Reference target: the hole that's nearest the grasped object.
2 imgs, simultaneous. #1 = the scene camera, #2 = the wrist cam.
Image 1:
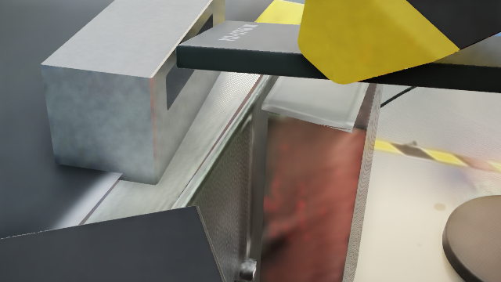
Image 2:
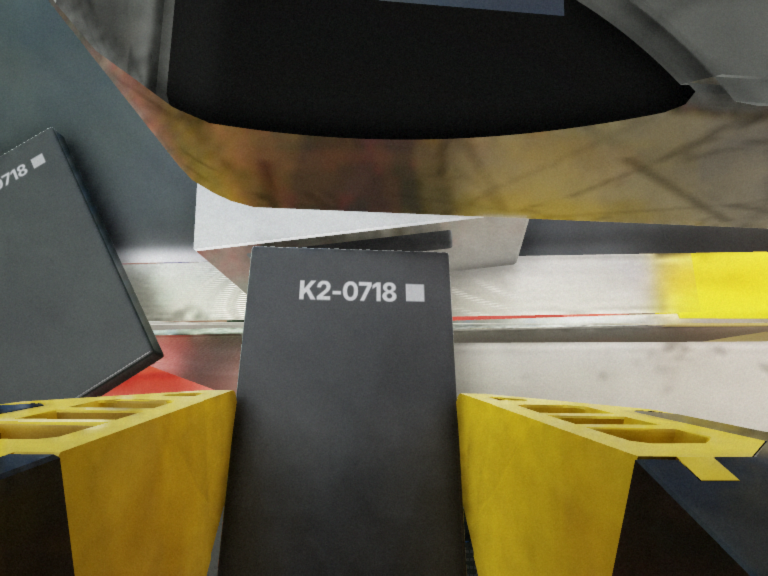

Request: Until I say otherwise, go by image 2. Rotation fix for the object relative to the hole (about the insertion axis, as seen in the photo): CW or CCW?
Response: CCW

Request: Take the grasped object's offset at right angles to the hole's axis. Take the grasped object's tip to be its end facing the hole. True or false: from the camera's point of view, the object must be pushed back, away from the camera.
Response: True

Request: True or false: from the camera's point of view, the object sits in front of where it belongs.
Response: True

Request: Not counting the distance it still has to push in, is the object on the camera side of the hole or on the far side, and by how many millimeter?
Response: On the camera side, 5.1 mm.

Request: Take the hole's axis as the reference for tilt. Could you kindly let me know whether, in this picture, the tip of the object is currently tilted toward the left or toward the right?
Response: The tip is tilted toward the right.

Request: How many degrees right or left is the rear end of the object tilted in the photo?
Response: 3.9° left.

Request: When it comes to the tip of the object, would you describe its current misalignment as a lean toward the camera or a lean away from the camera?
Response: Away

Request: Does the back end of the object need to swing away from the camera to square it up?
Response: Yes

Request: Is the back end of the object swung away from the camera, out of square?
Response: No
